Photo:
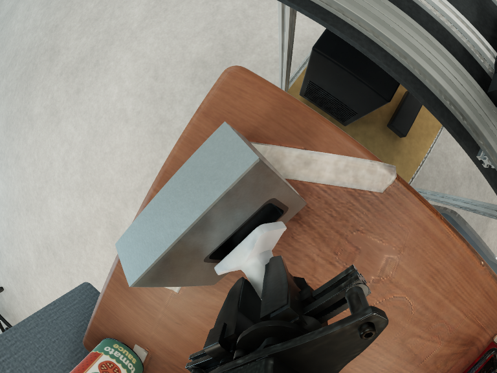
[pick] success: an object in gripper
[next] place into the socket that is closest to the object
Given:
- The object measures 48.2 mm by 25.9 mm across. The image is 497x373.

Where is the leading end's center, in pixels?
[247, 245]
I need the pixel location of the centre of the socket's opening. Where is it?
[247, 234]
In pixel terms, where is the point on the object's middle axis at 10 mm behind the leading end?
[255, 259]
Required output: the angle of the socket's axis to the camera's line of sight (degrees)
67°
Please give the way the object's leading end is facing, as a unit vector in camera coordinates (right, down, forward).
[-0.51, -0.74, 0.44]
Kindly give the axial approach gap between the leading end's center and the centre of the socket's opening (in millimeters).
6 mm
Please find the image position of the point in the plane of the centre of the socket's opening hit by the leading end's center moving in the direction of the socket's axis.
[242, 238]
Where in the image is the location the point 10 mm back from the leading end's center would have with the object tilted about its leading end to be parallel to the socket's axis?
[256, 258]
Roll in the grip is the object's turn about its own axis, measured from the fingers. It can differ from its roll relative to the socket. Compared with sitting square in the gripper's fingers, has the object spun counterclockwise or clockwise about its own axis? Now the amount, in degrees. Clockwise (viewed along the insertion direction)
counterclockwise, 12°
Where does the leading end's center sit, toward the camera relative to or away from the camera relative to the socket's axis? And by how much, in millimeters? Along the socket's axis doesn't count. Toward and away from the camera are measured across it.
0 mm
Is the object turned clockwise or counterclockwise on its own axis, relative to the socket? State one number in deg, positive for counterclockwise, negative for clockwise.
+17
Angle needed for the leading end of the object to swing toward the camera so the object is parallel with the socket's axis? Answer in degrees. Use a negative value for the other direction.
-6
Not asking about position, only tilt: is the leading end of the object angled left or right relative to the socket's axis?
right
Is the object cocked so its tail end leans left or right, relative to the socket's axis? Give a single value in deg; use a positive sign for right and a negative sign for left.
-3
